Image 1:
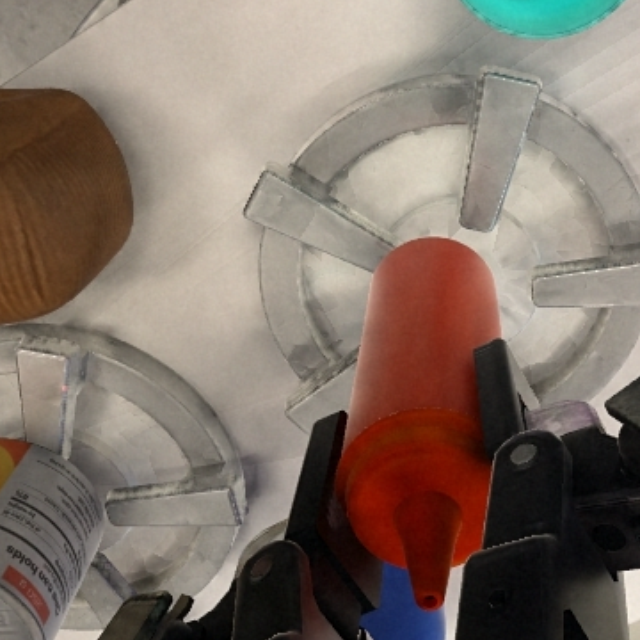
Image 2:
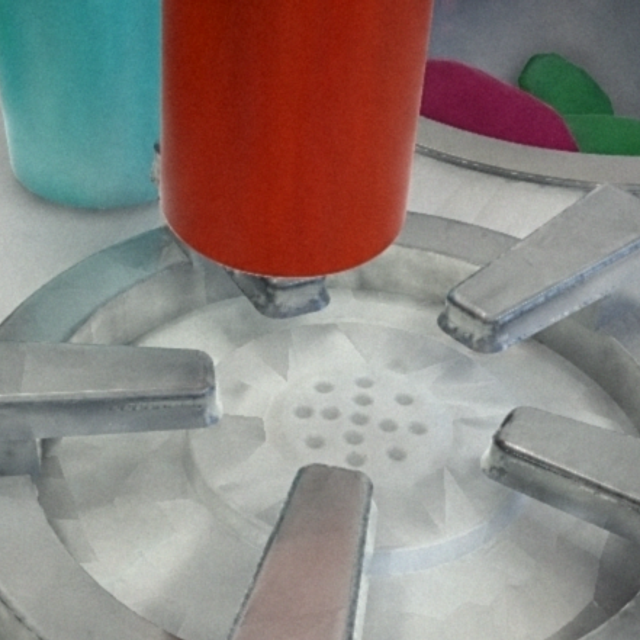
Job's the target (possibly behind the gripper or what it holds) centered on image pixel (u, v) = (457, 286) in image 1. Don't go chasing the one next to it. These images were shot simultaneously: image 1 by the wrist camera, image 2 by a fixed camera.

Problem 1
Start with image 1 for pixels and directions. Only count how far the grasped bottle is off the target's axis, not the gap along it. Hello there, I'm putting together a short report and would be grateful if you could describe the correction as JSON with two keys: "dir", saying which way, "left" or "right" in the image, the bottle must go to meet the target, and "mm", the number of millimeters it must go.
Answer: {"dir": "right", "mm": 7}

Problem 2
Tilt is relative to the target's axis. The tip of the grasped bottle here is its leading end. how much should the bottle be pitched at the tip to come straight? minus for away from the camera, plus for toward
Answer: -2°

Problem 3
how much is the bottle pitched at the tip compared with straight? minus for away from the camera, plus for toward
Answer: +2°

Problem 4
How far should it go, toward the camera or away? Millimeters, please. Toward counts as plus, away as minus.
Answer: -12 mm

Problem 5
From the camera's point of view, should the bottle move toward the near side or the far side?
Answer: Toward the far side.
